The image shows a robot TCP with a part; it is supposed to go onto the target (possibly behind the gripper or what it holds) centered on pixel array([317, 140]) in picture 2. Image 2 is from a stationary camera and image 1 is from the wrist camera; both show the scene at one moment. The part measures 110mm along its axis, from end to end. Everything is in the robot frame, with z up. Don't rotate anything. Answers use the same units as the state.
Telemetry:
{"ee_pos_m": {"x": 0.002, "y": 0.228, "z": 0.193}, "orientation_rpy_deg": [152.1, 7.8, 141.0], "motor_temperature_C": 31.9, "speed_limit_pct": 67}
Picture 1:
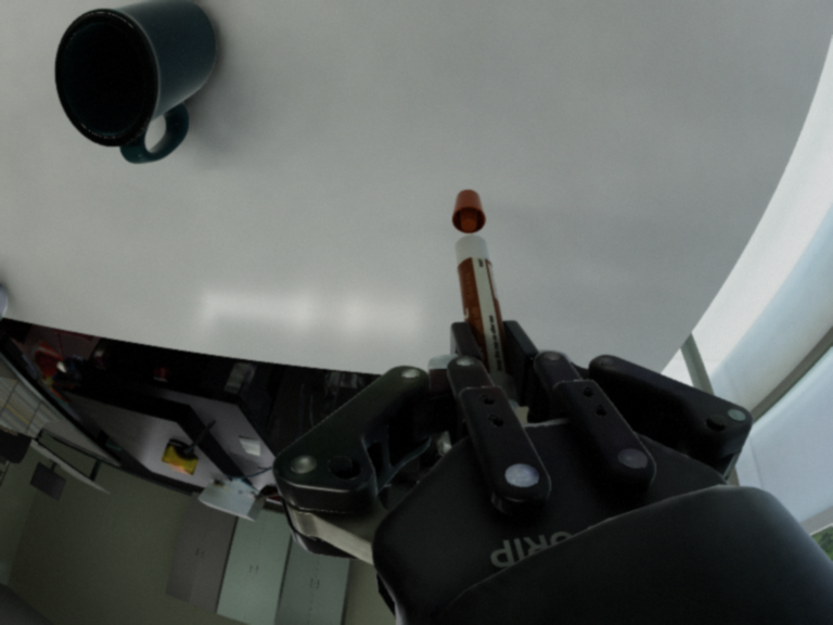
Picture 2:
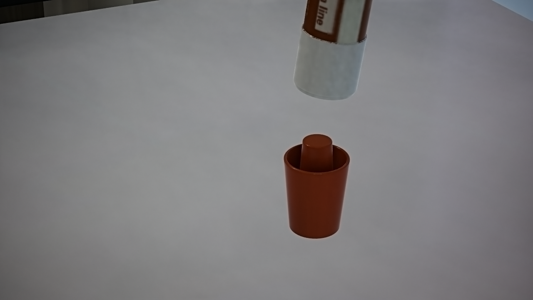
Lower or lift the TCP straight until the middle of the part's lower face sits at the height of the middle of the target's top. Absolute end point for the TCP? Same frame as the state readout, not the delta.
{"x": 0.002, "y": 0.228, "z": 0.176}
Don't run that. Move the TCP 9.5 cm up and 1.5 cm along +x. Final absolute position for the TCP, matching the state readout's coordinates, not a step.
{"x": 0.017, "y": 0.228, "z": 0.288}
